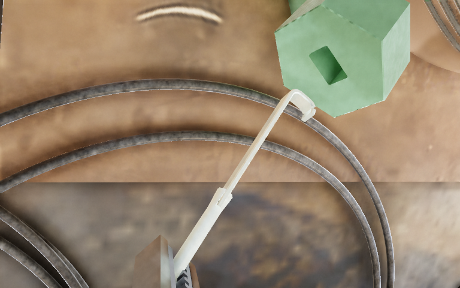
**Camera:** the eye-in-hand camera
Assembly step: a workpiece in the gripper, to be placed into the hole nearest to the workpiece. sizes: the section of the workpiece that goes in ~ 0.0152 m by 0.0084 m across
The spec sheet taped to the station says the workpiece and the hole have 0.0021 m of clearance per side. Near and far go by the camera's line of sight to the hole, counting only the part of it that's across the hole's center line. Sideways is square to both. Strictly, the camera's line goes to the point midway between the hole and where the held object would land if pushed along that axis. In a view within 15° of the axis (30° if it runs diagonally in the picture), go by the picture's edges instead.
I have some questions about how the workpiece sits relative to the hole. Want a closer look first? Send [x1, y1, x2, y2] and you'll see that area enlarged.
[190, 10, 390, 210]
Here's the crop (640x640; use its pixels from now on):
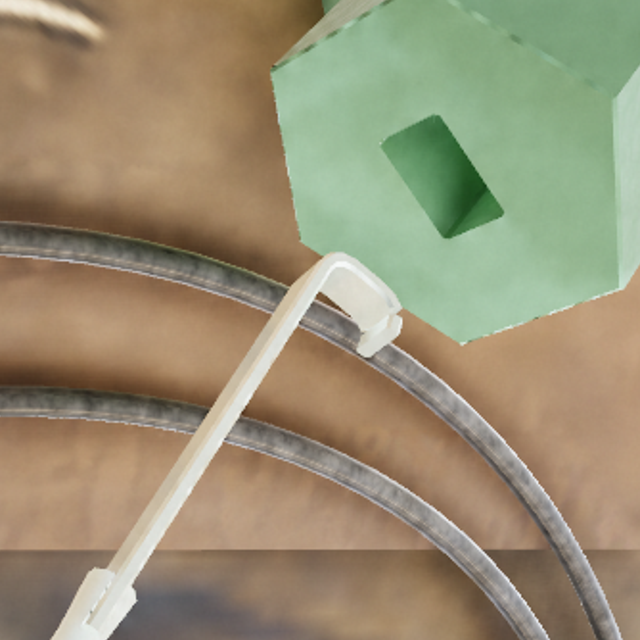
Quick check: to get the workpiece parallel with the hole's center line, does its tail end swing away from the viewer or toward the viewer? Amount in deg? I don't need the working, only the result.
Toward, 3.4°
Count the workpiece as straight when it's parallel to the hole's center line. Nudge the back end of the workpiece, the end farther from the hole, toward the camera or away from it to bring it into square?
Toward the camera
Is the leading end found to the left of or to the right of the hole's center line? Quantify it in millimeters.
Right, 0.6 mm
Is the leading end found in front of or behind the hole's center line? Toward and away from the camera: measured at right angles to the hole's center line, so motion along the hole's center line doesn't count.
In front
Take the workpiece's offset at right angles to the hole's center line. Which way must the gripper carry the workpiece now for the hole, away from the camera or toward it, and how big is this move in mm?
Away from the camera, 2.1 mm.
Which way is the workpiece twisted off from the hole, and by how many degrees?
Counterclockwise, 13.5°
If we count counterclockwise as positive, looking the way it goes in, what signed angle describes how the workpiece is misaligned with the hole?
13.5°
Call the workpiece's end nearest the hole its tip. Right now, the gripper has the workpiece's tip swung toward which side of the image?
Left
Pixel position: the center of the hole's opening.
x=441, y=178
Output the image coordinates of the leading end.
x=359, y=285
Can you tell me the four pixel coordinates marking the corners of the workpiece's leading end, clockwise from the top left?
x=311, y=271, x=342, y=244, x=407, y=299, x=375, y=324
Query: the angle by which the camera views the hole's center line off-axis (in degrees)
39.7°
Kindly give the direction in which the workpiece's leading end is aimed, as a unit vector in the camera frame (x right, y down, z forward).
[0.48, -0.69, 0.55]
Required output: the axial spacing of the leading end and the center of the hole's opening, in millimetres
31.8 mm
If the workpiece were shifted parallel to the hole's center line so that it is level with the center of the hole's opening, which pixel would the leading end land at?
x=451, y=172
